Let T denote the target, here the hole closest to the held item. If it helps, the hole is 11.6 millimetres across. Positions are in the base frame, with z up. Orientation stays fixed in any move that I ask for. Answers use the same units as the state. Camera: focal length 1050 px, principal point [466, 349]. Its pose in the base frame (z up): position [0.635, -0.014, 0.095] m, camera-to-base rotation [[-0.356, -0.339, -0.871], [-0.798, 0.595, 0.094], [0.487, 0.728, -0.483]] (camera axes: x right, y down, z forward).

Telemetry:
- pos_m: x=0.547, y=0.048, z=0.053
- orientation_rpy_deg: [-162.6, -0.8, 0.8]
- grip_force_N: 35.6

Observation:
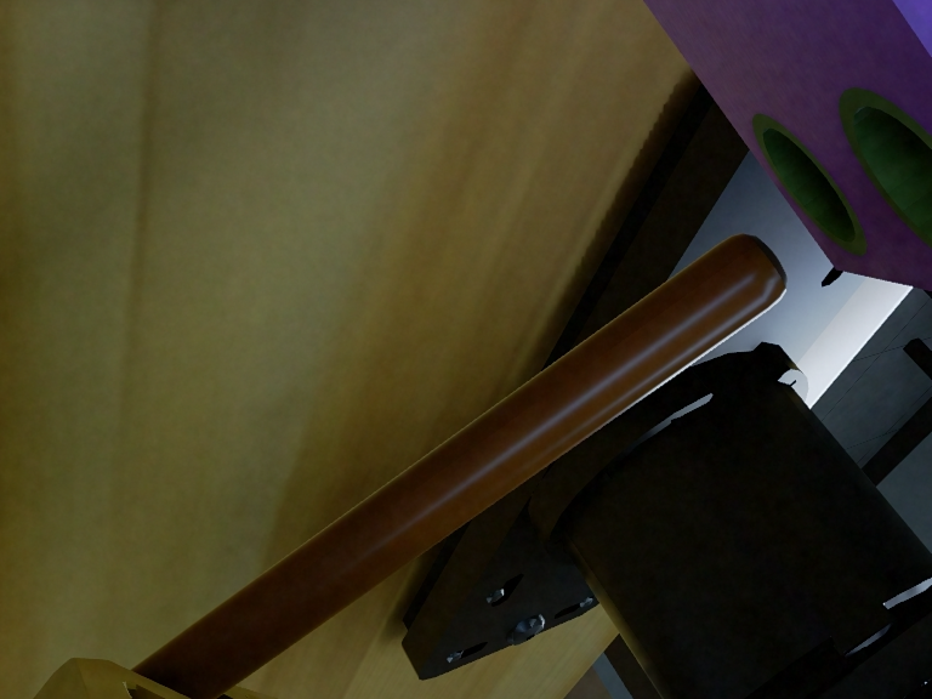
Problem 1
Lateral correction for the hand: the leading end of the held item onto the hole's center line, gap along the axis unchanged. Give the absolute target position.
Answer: x=0.553, y=0.048, z=0.053
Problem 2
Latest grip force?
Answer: 35.6 N
